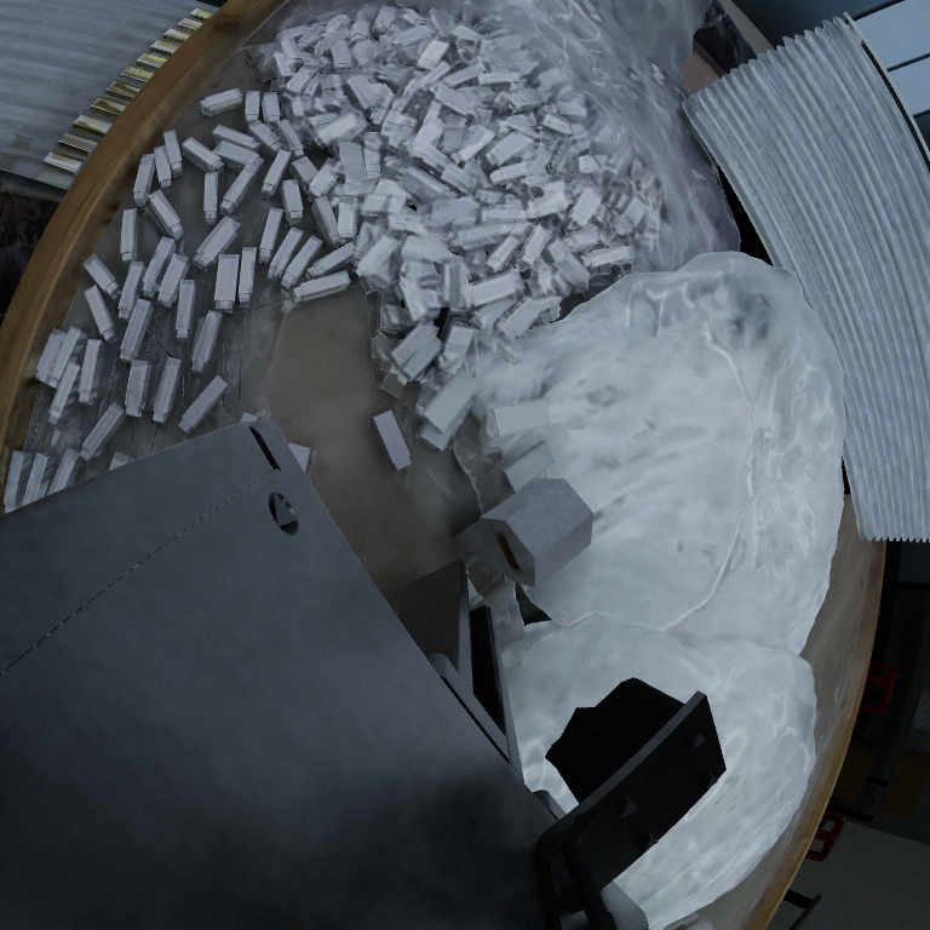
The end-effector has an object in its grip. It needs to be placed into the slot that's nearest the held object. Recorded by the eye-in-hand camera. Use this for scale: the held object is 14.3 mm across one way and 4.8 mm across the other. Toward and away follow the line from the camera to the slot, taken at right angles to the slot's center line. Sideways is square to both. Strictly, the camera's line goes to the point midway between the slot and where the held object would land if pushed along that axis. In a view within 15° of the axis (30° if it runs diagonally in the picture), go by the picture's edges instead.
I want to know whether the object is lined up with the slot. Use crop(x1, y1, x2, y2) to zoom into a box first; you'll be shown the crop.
crop(440, 500, 570, 630)
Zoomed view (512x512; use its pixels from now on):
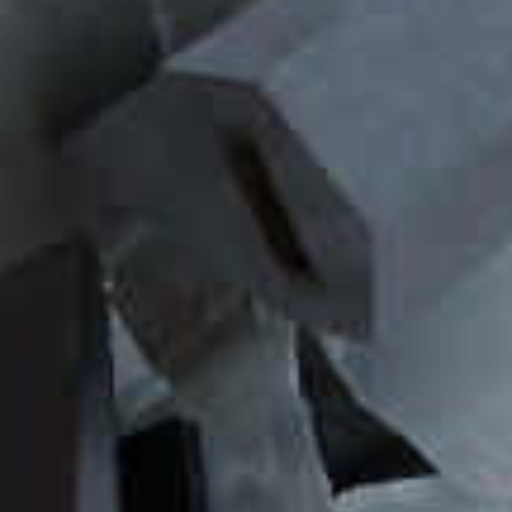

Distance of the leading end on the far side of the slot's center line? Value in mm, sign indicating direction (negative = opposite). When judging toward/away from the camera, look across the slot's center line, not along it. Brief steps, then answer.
Leading end at [128, 329], slot at [266, 207]
Gap along the axis ≈ 18.8 mm
Pushed straight in, it lands at [270, 226]
Its miss has a component of 8.1 px away from the camera
Scale that way ≈ 3.98 px/mm
Offset = 8.1 / 3.98 = 2.0 mm
=> +2.0

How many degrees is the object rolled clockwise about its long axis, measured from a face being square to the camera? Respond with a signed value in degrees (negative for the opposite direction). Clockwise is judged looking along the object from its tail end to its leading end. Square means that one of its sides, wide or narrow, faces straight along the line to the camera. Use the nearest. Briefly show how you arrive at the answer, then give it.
Across its leading end, its midline runs from [94, 271] to [161, 384]
Square to the camera, that would run from [85, 271] to [172, 386]
So it's rolled about 26° clockwise
=> +26

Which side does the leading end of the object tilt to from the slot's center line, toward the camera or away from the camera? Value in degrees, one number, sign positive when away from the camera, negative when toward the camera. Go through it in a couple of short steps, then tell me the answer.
If it were straight, the object would be seen about 72° from end-on
It's seen about 76° from end-on
Its tail end leans 76 - 72 = 4° away from the camera, so its leading end points toward the camera
=> -4
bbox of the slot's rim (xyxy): [226, 139, 314, 277]
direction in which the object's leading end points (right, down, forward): [0.78, -0.51, 0.37]
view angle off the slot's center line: 66 deg
